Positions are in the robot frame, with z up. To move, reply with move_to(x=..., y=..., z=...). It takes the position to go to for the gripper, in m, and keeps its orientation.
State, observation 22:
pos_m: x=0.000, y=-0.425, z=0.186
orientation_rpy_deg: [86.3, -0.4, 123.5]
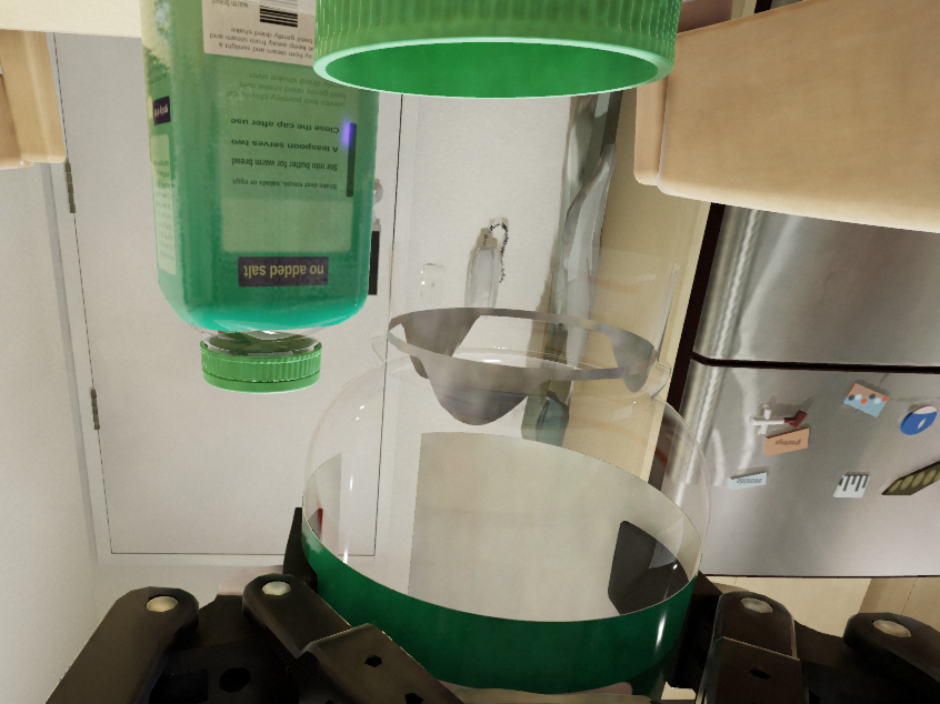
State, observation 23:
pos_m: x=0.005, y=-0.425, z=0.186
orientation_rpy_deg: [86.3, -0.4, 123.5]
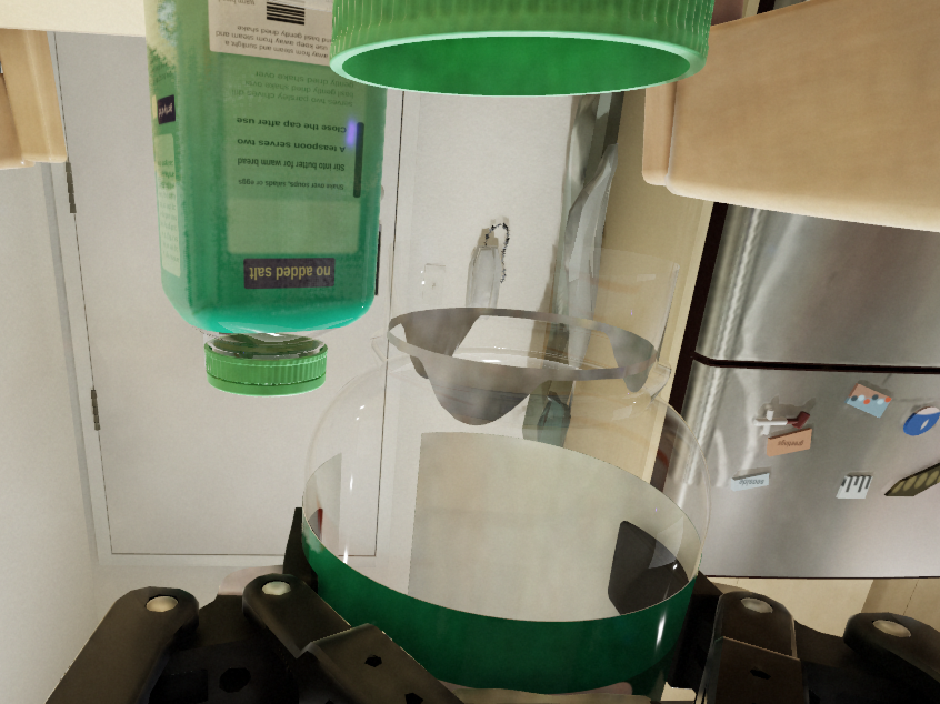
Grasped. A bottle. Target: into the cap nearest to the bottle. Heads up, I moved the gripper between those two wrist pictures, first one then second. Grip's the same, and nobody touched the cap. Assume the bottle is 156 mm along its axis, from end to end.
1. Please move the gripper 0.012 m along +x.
move_to(x=0.017, y=-0.425, z=0.186)
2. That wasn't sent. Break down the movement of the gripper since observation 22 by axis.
x=0.005, y=0.000, z=0.000
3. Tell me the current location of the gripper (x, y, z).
x=0.005, y=-0.425, z=0.186
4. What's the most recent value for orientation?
[86.3, -0.4, 123.5]
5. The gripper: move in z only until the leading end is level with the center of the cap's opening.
move_to(x=0.005, y=-0.425, z=0.157)
